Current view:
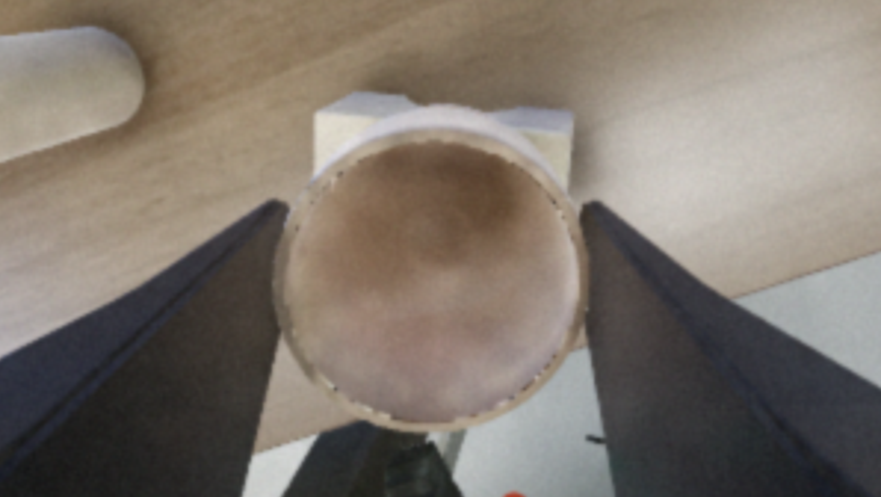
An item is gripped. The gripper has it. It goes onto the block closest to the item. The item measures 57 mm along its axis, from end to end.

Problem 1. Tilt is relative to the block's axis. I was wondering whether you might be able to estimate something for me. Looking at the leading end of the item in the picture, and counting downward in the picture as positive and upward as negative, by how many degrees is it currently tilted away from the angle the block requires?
+5°
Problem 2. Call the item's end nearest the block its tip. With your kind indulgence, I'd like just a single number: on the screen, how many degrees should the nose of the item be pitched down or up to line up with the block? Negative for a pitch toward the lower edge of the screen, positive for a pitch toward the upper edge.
+5°
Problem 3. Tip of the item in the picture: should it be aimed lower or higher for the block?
higher
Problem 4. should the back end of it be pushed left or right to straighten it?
left
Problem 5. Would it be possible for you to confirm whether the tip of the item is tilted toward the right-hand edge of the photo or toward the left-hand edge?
It is tilted toward the left-hand edge.
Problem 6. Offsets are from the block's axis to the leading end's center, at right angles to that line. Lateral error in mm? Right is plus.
2.9 mm
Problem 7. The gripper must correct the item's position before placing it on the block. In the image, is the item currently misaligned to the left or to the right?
To the right
